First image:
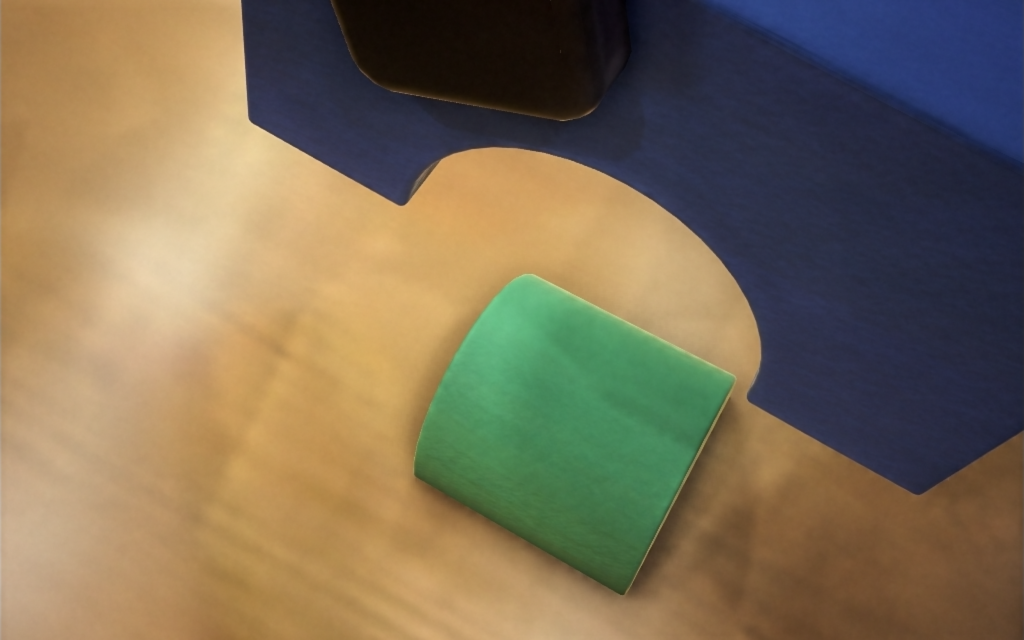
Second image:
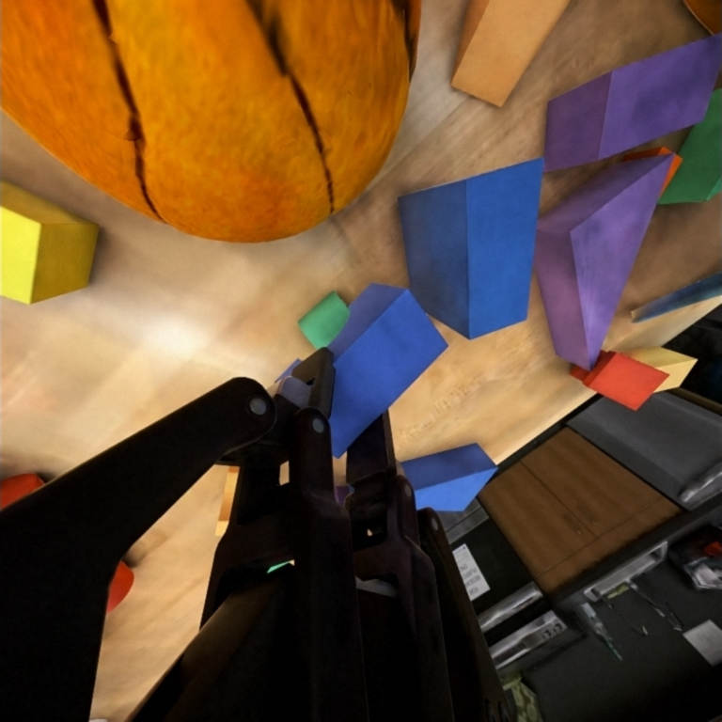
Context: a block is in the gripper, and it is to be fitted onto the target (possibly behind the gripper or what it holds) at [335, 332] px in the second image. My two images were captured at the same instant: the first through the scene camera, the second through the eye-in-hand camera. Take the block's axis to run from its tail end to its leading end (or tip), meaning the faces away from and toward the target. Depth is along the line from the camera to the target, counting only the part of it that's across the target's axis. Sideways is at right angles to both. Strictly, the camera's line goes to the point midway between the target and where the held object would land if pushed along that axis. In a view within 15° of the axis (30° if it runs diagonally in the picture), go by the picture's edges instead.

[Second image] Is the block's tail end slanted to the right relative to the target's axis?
Yes
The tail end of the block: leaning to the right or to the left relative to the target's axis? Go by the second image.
Right
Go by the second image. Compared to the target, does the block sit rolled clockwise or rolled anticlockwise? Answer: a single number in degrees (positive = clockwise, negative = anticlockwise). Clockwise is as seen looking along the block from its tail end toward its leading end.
-2
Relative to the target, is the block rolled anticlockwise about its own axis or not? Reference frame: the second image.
Yes
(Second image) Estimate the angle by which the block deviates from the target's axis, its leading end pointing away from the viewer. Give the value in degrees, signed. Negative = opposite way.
4
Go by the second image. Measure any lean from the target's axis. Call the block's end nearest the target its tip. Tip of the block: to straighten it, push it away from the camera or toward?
Toward
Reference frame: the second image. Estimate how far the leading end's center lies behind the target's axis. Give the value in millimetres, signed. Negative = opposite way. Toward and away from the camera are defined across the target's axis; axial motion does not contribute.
-1.9
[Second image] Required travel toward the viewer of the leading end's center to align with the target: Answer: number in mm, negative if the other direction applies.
-1.9
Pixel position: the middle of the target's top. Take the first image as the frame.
(591, 369)
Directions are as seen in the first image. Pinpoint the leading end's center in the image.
(644, 182)
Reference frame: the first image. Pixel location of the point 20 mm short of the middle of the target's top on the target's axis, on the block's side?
(610, 286)
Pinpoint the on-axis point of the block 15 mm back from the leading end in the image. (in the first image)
(692, 85)
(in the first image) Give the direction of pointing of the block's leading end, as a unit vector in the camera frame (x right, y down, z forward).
[-0.19, 0.49, 0.85]
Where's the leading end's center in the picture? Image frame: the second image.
(344, 353)
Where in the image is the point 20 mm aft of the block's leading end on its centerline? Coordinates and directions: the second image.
(356, 366)
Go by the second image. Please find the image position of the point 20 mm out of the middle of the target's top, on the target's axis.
(340, 343)
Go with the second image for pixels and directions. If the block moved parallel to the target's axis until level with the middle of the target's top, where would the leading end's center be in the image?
(334, 330)
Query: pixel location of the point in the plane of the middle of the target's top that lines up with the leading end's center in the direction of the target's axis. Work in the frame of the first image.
(601, 361)
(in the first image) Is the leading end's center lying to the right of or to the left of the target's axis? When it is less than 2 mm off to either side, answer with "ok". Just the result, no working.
ok
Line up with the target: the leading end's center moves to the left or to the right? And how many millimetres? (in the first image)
1.1 mm left
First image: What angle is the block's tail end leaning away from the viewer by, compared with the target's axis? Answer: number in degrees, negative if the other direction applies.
-1
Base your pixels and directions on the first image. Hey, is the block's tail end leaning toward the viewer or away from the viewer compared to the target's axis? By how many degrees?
1° toward
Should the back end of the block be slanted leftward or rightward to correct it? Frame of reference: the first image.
It should be slanted leftward.
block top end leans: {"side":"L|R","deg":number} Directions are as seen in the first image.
{"side":"R","deg":9}
